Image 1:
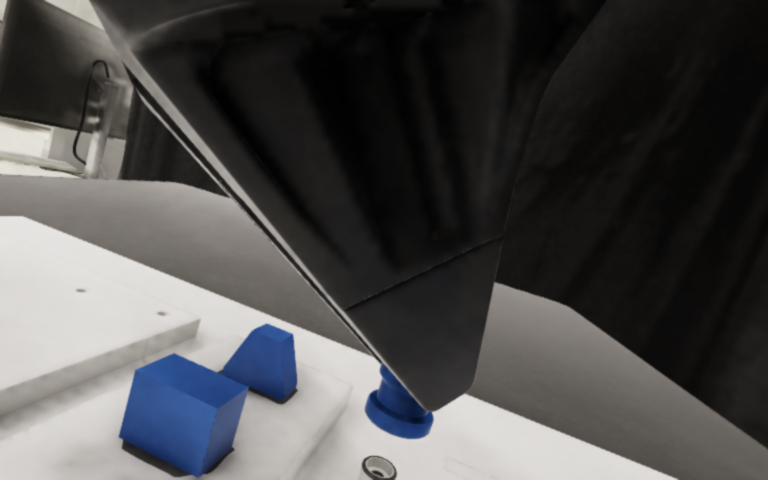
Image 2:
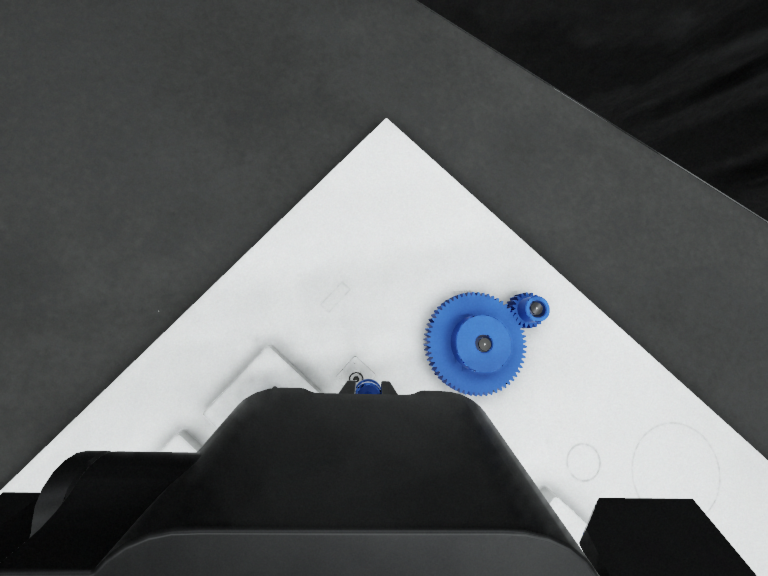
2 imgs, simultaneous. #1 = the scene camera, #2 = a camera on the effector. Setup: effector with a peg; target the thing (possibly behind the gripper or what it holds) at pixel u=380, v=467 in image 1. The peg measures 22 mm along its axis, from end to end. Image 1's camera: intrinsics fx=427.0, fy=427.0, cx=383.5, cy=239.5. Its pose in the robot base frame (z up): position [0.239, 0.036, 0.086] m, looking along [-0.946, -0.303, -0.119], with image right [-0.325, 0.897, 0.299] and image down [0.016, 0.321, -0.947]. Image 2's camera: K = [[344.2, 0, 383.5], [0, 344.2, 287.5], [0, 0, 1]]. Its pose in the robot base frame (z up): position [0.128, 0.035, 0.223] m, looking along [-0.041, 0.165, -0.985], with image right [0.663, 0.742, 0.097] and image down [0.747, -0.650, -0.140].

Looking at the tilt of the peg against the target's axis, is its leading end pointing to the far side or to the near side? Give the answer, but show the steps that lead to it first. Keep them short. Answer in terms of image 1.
Leading end at [396, 419]
10 mm back along its center line: [411, 375]
If it were straight, that would be at [411, 376]
The difference has a component of 1.1 px to the far side
At about 1.92 px/mm, that's 1.1 / 1.92 = 0.6 mm
Its tail end leans asin(0.6 / 10) = 3° that way, so its leading end points to the near side
Answer: near side
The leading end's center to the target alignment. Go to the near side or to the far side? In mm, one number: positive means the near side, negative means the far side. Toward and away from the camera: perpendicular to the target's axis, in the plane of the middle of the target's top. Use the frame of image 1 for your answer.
-7.5
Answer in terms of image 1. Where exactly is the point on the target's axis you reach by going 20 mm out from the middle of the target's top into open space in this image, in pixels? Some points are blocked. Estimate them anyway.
[406, 388]
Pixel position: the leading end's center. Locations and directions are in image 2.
[368, 392]
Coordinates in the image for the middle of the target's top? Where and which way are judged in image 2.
[356, 379]
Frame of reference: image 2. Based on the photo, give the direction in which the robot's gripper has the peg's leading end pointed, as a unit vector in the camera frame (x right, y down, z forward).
[-0.04, 0.17, 0.99]
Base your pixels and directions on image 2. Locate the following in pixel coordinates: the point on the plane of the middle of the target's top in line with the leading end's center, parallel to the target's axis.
[366, 388]
